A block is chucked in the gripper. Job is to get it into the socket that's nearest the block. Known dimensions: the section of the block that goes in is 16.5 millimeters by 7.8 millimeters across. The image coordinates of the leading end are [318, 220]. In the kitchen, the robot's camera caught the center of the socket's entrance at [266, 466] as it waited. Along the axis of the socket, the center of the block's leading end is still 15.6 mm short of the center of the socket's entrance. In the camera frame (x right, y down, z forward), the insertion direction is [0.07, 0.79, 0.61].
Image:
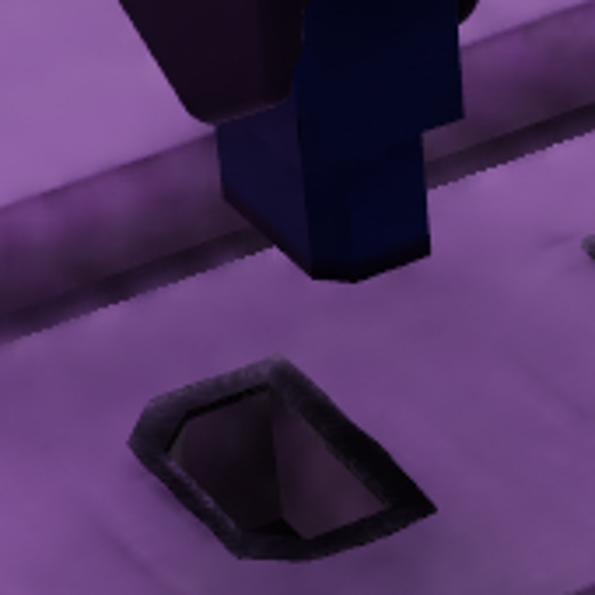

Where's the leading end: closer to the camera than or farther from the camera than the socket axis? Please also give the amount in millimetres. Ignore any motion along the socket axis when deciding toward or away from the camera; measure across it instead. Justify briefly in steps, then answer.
Leading end at [318, 220], socket at [266, 466]
Gap along the axis ≈ 15.6 mm
Pushed straight in, it lands at [339, 413]
Its miss has a component of 44.4 px farther from the camera
Scale that way ≈ 8.32 px/mm
Offset = 44.4 / 8.32 = 5.3 mm
Answer: farther, 5.3 mm
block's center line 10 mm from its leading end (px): [306, 88]
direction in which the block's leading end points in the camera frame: [0.06, 0.80, 0.60]
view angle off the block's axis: 59 degrees
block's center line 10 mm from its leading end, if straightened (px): [305, 89]
